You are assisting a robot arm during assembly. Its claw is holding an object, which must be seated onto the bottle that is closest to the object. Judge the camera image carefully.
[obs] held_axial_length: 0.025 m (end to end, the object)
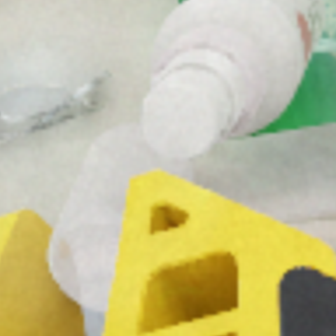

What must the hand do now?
Tilt the object's rear end 2.8° to the left and 12.7° toward the top of the picture, pivoting on its leading end. Move the object 4 mm to the right and 6 mm toward the top of the picture. Then guide it straight on.
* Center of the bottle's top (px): (177, 123)
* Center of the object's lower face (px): (138, 172)
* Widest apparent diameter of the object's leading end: 110 px
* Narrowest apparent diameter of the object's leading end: 93 px
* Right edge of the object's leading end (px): (193, 175)
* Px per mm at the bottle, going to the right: 6.4
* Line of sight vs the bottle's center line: 18.6°
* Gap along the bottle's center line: 8 mm
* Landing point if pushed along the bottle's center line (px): (150, 157)
